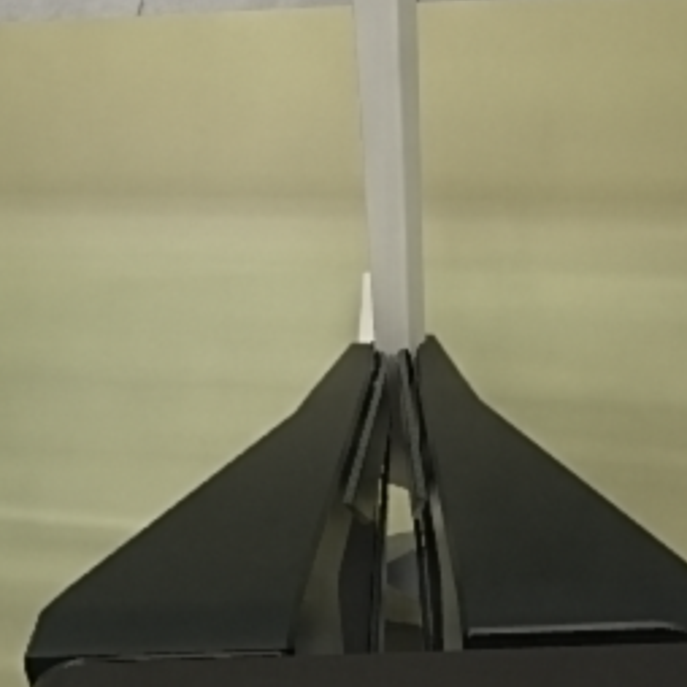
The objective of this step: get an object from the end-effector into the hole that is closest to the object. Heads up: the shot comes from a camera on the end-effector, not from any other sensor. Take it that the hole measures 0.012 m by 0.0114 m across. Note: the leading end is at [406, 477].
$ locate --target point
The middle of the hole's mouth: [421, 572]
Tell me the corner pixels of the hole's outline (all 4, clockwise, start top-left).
[369, 572], [422, 544], [474, 572], [421, 604]
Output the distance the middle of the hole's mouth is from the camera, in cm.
15.0 cm
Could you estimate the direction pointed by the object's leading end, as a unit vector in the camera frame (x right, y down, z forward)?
[0.03, 0.94, 0.33]
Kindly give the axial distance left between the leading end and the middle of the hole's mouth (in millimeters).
10 mm
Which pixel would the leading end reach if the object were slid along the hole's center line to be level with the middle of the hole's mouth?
[408, 536]
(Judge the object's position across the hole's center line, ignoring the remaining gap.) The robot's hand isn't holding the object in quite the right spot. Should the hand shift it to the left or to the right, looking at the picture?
It should shift it to the right.
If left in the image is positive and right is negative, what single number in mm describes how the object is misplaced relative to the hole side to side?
+2 mm
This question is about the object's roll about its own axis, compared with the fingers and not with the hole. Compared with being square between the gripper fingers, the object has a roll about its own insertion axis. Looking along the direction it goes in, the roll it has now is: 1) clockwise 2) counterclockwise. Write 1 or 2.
1
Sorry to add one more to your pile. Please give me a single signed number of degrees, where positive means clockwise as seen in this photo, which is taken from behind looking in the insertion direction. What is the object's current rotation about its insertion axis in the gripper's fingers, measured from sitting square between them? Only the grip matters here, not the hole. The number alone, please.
28
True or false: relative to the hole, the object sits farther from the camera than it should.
True
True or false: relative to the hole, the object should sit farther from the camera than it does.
False
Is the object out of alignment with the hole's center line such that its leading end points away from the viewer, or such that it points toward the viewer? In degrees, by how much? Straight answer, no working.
Away, 13 degrees
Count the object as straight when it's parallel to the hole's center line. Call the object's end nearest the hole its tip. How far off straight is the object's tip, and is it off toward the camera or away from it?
13°, away from the camera
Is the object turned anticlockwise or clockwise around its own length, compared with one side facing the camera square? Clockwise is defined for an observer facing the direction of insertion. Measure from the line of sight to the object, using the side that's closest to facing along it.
Clockwise
